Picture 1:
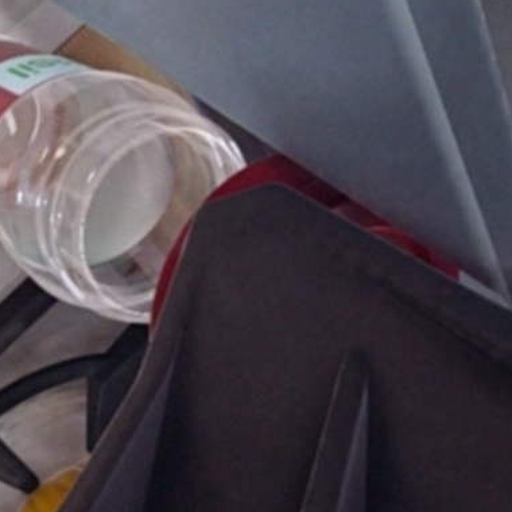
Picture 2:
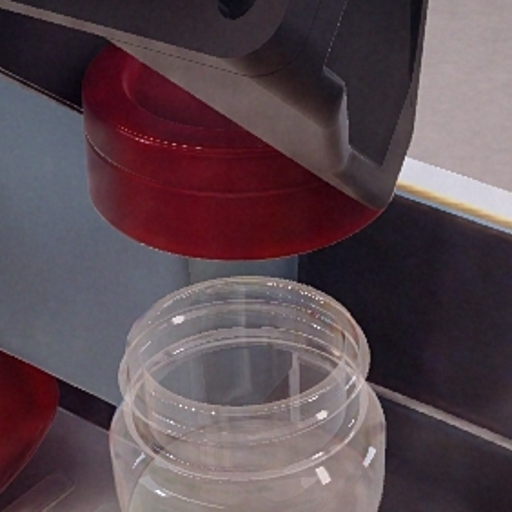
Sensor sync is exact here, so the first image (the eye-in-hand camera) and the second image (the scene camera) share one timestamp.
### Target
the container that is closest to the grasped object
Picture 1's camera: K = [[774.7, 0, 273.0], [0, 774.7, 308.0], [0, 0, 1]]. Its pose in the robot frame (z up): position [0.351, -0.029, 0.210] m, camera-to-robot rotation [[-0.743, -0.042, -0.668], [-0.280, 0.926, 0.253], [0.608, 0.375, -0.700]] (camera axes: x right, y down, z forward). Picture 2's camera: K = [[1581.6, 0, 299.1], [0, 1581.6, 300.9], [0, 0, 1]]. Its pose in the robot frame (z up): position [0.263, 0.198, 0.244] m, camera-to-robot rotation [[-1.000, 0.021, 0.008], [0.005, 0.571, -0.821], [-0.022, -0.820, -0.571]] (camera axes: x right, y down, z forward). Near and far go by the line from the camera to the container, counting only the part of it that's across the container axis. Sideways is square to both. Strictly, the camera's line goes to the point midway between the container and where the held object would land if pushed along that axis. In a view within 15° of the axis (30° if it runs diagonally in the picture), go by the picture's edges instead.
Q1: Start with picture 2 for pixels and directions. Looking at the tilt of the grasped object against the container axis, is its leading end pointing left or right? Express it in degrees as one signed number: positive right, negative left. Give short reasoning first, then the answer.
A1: Leading end at [242, 177]
10 mm back along its center line: [240, 116]
If it were straight, that would be at [239, 116]
The difference has a component of 0.9 px right
At about 7.07 px/mm, that's 0.9 / 7.07 = 0.1 mm
Its back end leans asin(0.1 / 10) = 1° that way, so its leading end points left
Answer: -1
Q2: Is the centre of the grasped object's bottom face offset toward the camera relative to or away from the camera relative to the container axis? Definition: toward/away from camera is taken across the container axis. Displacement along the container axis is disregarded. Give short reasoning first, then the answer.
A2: Picture 2: leading end at [242, 177], container at [242, 340]
Picture 1: leading end at [278, 295], container at [169, 226]
Let g be the gap along the axis, d the offset away from picture 2's camera, and s the offset to the right in picture 2
s ≈ 1.3 mm
In picture 2 it looks 23.6 mm out along the axis: 0.81 g + 0.59 d = 23.6
In picture 1 it looks 0.7 mm across the axis (down is positive): -0.93 d - 0.37 s = 0.7
Solving: g = 30.1 mm, d = -1.3 mm
Answer: toward
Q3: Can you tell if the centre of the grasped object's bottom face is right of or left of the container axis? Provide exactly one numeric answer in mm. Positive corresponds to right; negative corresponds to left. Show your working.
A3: Leading end at [242, 177], container at [242, 340]
Gap along the axis ≈ 30.1 mm
Pushed straight on, it lands at [250, 344]
Its miss has a component of 8.5 px right
Scale that way ≈ 6.4 px/mm
Offset = 8.5 / 6.4 = 1.3 mm
Answer: +1.3
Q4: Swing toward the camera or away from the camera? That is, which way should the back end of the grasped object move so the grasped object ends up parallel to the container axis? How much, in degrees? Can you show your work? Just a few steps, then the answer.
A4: If it were straight, the grasped object would be seen about 60° from end-on
It's seen about 59° from end-on
Its back end leans 60 - 59 = 1° toward the camera, so its leading end points away from the camera
Answer: away, 1°
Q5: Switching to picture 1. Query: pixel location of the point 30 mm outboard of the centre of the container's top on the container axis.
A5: [273, 287]
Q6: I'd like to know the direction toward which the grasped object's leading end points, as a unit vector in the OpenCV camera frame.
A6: [-0.62, -0.38, 0.69]
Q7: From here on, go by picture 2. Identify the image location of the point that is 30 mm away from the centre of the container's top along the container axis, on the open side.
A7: [233, 174]
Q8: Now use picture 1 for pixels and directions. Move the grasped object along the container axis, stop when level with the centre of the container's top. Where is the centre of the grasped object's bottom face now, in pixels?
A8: [174, 234]
